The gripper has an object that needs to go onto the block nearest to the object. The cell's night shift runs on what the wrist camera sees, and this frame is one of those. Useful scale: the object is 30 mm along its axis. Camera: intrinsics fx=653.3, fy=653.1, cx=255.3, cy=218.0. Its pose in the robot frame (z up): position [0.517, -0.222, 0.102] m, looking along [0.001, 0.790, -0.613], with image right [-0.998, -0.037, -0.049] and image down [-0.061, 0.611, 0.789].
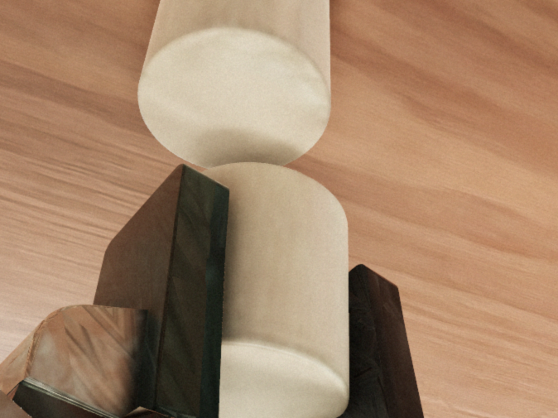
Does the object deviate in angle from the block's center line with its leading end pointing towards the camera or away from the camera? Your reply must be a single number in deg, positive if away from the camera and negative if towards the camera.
3

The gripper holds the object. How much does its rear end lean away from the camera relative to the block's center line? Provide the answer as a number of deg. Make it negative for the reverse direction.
-3

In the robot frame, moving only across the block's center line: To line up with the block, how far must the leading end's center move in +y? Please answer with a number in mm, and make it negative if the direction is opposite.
-16.5

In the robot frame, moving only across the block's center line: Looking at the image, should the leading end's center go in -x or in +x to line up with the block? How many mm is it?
+x, 4.6 mm

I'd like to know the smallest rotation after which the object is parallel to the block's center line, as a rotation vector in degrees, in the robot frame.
[-3, -2, 0]

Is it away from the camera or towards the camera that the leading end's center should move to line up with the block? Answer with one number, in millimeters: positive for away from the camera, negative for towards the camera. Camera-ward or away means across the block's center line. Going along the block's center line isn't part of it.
-16.3

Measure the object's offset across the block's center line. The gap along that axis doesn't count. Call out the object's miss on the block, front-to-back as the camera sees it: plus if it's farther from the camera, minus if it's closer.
+16.3 mm

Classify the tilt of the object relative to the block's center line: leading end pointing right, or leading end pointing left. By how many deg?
Right, 2°

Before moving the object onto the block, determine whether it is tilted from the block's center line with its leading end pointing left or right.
Right

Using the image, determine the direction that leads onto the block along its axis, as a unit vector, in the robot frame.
[0.00, 0.00, -1.00]

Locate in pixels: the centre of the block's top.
[233, 111]

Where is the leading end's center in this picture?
[257, 224]

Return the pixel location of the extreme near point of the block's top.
[237, 29]

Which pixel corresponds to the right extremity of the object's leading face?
[346, 233]

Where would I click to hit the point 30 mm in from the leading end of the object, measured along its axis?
[239, 398]

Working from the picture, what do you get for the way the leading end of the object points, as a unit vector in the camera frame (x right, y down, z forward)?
[0.08, -0.75, 0.65]

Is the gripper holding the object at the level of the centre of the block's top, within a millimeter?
No

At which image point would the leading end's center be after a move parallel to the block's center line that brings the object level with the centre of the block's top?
[259, 185]
